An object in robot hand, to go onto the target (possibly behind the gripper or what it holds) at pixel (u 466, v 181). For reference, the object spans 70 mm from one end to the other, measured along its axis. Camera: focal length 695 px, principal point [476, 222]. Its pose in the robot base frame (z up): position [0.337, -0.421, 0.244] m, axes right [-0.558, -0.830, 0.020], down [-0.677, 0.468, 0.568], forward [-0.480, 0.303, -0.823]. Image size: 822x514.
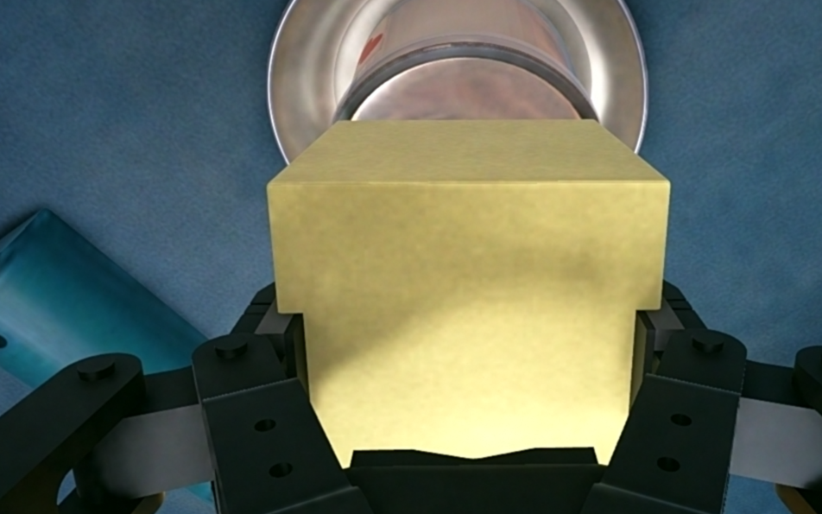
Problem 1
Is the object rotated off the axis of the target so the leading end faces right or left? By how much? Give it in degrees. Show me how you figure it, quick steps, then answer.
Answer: Leading end at [467, 244]
50 mm back along its center line: [469, 319]
If it were straight, that would be at [469, 377]
The difference has a component of 1.0 px right
At about 4.61 px/mm, that's 1.0 / 4.61 = 0.2 mm
Its rear end leans asin(0.2 / 50) = 0° that way
So: 0°
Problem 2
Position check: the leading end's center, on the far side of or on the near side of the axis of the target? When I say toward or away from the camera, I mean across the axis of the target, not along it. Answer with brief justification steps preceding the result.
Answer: Leading end at [467, 244], target at [466, 181]
Gap along the axis ≈ 16.4 mm
Pushed straight on, it lands at [466, 211]
Its miss has a component of 30.6 px to the far side
Scale that way ≈ 2.85 px/mm
Offset = 30.6 / 2.85 = 10.7 mm
So: far side
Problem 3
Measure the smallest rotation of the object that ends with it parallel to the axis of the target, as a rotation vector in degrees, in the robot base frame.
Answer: [-10, -15, 0]
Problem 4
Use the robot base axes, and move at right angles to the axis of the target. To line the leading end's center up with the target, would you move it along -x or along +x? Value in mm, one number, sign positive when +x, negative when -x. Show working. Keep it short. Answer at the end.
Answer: Move right ≈ 0.1 mm, along [-0.55, -0.83, 0.00]
Move to the far side ≈ -10.7 mm, along [-0.83, 0.55, 0.00]
x: 0.1 × -0.55 + -10.7 × -0.83 = 8.8 mm
So: 8.8
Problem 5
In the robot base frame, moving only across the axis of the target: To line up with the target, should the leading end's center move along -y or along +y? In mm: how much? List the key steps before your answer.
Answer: Move right ≈ 0.1 mm, along [-0.55, -0.83, 0.00]
Move to the far side ≈ -10.7 mm, along [-0.83, 0.55, 0.00]
y: 0.1 × -0.83 + -10.7 × 0.55 = -6.0 mm
So: 6.0 mm -y
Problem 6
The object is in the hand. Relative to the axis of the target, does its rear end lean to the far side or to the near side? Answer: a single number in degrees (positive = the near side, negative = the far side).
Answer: 18
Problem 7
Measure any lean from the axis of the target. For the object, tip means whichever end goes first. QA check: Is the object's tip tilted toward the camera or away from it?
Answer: The tip is tilted 18° away from the camera.
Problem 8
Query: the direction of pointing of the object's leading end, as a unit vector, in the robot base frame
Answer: [-0.25, 0.17, -0.95]
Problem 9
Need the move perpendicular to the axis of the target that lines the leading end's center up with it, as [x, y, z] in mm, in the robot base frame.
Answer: [8.9, -6.0, 0.0]
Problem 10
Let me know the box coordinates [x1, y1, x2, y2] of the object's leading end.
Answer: [336, 118, 595, 357]
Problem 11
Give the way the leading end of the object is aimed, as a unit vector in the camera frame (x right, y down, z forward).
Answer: [-0.02, -0.29, 0.96]
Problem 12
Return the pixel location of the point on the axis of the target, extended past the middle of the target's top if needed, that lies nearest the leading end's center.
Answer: [467, 212]
